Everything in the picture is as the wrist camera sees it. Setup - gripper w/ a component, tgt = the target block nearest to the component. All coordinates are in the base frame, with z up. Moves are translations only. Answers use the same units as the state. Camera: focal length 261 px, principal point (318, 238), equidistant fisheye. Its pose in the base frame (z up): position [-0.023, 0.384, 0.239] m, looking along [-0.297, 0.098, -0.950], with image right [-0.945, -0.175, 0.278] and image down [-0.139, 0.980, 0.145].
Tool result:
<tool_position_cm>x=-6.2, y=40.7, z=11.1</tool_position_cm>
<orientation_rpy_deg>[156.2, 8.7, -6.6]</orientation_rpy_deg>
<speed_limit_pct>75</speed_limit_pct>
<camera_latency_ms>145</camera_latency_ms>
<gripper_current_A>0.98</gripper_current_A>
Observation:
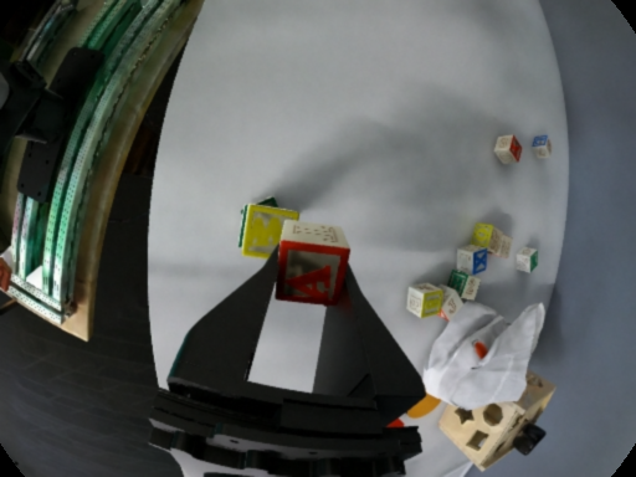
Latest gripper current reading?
0.98 A
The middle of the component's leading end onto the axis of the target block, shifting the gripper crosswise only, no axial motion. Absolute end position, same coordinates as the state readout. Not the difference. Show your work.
Now at x=-6.2, y=40.7, z=11.1
Move by x=2.0, y=-0.3, z=0.0
x: -6.2 + 2.0 = -4.2
y: 40.7 - 0.3 = 40.4
z: 11.1 + 0.0 = 11.1
=> x=-4.2, y=40.4, z=11.1
